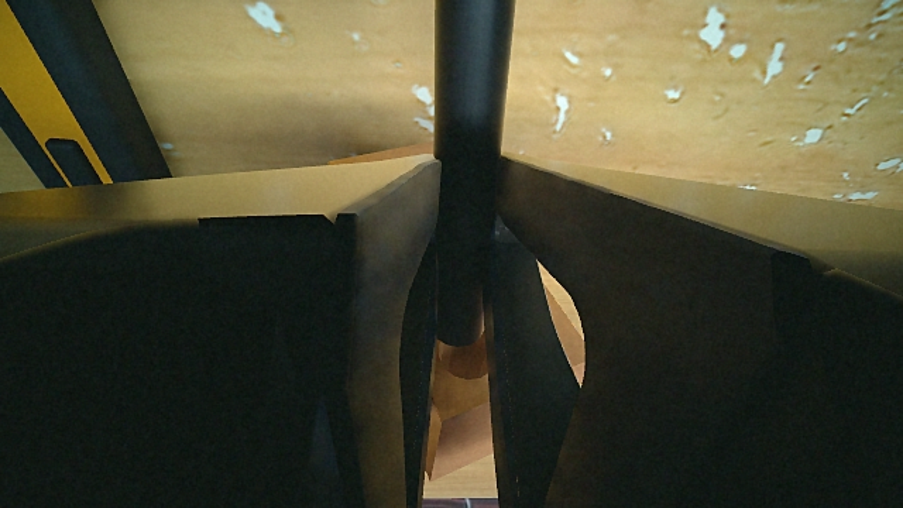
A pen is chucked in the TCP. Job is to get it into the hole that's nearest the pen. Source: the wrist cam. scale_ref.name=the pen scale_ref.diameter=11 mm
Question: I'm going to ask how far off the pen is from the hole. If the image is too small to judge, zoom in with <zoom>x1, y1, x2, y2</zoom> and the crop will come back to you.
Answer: <zoom>300, 190, 550, 440</zoom>
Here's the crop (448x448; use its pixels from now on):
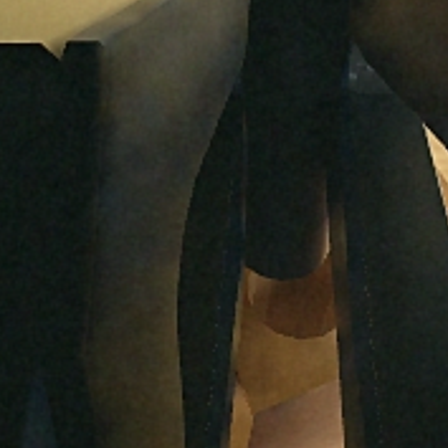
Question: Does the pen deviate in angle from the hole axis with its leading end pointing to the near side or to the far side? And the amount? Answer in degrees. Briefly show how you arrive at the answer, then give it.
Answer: If it were straight, the pen would be seen about 32° from end-on
It's seen about 45° from end-on
Its rear end leans 45 - 32 = 13° to the far side, so its leading end points to the near side
Answer: 13° to the near side
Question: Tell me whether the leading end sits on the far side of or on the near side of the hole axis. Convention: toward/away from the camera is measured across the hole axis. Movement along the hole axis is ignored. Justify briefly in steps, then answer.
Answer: Leading end at (281, 252), hole at (300, 290)
Gap along the axis ≈ 5.4 mm
Pushed straight in, it lands at (277, 275)
Its miss has a component of 9.5 px to the far side
Scale that way ≈ 7.13 px/mm
Offset = 9.5 / 7.13 = 1.3 mm
Answer: far side
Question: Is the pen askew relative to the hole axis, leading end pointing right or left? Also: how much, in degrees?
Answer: 6° right
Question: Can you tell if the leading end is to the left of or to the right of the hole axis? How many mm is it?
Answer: 3.1 mm left
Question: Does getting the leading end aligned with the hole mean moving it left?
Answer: no
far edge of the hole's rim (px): (308, 246)
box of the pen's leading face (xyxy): [236, 220, 326, 287]
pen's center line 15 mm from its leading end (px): (286, 154)
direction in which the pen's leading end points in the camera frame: [-0.03, 0.81, 0.59]
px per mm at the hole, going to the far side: 7.2
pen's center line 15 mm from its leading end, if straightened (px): (296, 177)
